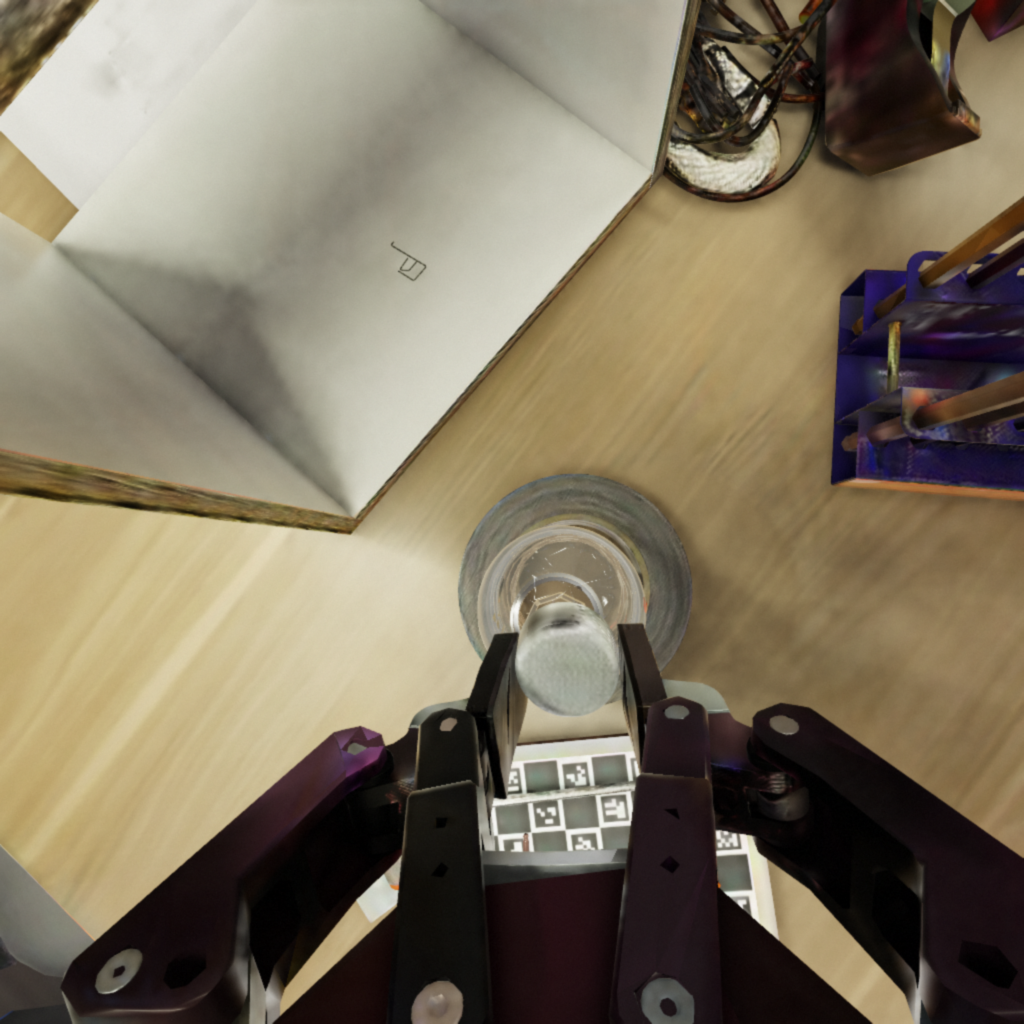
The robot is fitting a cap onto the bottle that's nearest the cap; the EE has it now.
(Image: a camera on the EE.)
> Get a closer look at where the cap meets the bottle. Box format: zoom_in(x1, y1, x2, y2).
zoom_in(490, 540, 680, 730)
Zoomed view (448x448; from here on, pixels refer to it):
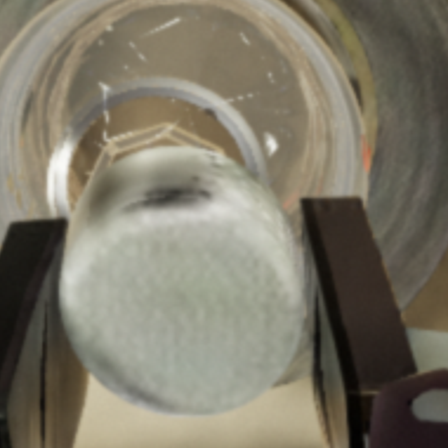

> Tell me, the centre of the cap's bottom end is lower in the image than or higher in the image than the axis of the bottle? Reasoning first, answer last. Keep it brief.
Leading end at [181, 255], bottle at [162, 209]
Gap along the axis ≈ 24.2 mm
Pushed straight on, it lands at [184, 229]
Its miss has a component of 19.4 px down in the image
Scale that way ≈ 7.93 px/mm
Offset = 19.4 / 7.93 = 2.4 mm
Answer: Lower

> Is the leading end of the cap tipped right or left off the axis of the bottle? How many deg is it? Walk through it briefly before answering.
Leading end at [181, 255]
10 mm back along its center line: [178, 301]
If it were straight, that would be at [180, 269]
The difference has a component of 2.1 px left
At about 9.62 px/mm, that's 2.1 / 9.62 = 0.2 mm
Its back end leans asin(0.2 / 10) = 1° that way, so its leading end points right
Answer: Right, 1°

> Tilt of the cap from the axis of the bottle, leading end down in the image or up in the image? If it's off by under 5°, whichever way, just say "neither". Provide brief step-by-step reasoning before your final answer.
Leading end at [181, 255]
10 mm back along its center line: [178, 301]
If it were straight, that would be at [180, 269]
The difference has a component of 33.4 px down in the image
At about 9.74 px/mm, that's 33.4 / 9.74 = 3.4 mm
Its back end leans asin(3.4 / 10) = 20° that way, so its leading end points up in the image
Answer: Up
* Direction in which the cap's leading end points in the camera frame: [0.12, -0.27, 0.96]
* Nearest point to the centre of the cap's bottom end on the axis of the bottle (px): [155, 233]
